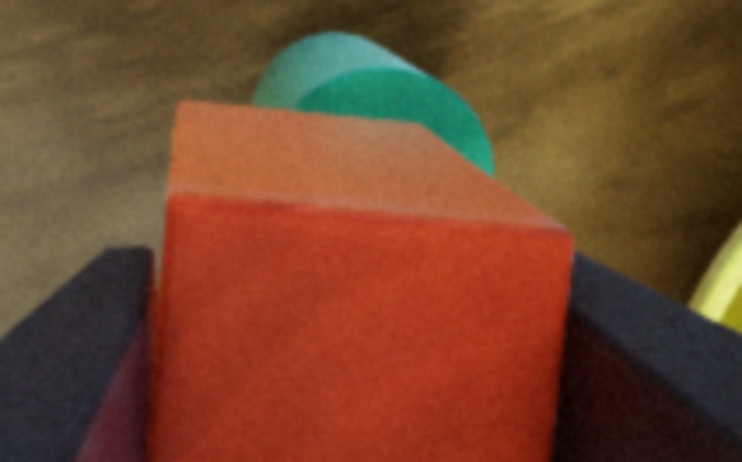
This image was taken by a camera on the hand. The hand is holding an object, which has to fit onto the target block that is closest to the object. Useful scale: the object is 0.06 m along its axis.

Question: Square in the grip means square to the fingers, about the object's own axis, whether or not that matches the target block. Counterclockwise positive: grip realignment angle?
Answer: +6°

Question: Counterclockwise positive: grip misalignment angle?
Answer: -6°

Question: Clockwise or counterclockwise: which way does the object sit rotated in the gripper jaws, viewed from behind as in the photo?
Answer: Clockwise

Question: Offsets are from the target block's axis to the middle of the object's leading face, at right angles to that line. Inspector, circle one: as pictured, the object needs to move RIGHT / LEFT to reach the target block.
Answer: Right

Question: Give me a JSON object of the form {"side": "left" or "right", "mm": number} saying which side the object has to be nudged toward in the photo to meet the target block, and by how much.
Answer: {"side": "right", "mm": 12.5}

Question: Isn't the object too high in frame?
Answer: No

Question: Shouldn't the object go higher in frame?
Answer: Yes

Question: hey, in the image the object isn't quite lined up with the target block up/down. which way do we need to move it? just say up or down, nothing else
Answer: up
